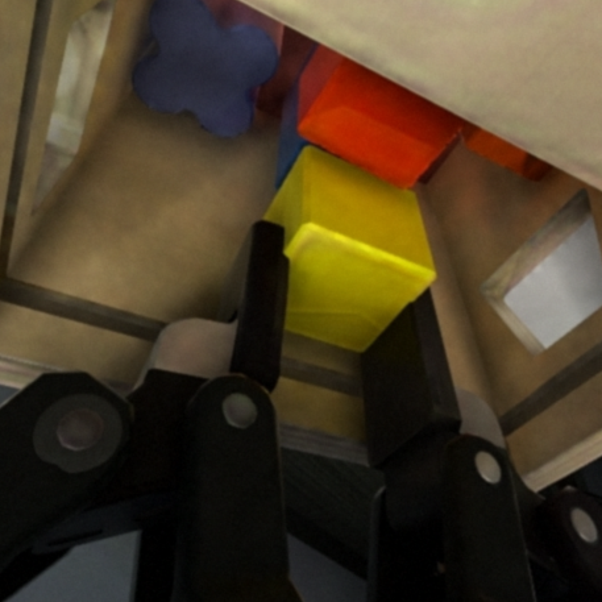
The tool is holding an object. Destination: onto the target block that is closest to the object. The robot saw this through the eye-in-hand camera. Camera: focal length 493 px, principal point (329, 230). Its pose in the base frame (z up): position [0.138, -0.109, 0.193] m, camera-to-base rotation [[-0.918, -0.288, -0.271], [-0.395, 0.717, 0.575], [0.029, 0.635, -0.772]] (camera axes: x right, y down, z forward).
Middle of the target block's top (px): (341, 173)
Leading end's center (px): (333, 212)
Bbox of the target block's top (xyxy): [272, 107, 414, 227]
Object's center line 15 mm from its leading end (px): (335, 255)
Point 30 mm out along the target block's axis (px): (348, 242)
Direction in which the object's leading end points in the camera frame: [-0.02, -0.66, 0.75]
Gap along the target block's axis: 21 mm
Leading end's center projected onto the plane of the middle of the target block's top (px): (331, 166)
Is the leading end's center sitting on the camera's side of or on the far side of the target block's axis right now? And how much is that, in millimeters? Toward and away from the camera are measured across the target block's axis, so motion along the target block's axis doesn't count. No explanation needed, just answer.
Camera's side, 2 mm
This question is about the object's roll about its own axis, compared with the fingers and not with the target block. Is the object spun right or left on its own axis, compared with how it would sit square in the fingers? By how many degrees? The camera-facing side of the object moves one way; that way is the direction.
0°
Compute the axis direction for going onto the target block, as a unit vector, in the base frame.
[0.00, 0.00, -1.00]
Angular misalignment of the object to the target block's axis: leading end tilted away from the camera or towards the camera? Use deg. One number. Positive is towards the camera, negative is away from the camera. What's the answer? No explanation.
2
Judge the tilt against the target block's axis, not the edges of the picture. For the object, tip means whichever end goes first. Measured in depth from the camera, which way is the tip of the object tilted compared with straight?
Toward the camera
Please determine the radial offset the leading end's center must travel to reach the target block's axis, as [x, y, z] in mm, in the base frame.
[-3.7, 0.8, 0.0]
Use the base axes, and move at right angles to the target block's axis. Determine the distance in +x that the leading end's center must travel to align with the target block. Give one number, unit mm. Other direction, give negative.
-4
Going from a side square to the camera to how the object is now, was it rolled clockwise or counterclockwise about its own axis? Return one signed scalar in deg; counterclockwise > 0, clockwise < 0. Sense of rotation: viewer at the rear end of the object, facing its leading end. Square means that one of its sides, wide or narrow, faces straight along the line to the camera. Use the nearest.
-31
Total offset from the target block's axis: 4 mm
